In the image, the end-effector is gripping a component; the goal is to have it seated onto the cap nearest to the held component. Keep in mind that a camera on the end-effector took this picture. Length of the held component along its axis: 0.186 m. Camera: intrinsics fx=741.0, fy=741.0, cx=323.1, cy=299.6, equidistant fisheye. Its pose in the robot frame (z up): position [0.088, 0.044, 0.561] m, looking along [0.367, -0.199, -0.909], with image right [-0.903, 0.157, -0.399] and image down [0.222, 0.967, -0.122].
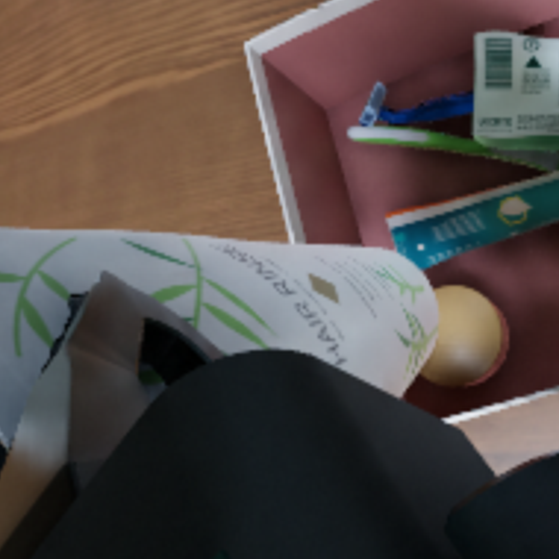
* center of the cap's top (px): (451, 335)
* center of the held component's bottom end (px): (370, 317)
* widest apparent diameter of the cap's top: 103 px
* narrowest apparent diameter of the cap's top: 97 px
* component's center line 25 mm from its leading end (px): (352, 323)
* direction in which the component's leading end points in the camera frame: [0.29, -0.05, 0.96]
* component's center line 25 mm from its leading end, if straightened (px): (343, 310)
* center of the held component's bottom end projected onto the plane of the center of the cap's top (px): (439, 338)
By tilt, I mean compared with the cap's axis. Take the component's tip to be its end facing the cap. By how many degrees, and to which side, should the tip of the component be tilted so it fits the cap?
6° to the right
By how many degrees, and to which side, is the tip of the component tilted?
6° to the left
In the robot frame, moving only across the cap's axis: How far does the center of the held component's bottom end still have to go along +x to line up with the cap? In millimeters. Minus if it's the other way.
-6.0
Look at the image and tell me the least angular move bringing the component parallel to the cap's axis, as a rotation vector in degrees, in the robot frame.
[11, 4, 0]
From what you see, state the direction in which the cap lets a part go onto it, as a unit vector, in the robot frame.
[0.00, 0.00, -1.00]
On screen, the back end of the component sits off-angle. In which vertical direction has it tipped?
Down
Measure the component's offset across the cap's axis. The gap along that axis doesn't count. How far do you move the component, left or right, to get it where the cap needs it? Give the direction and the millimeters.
6.0 mm right
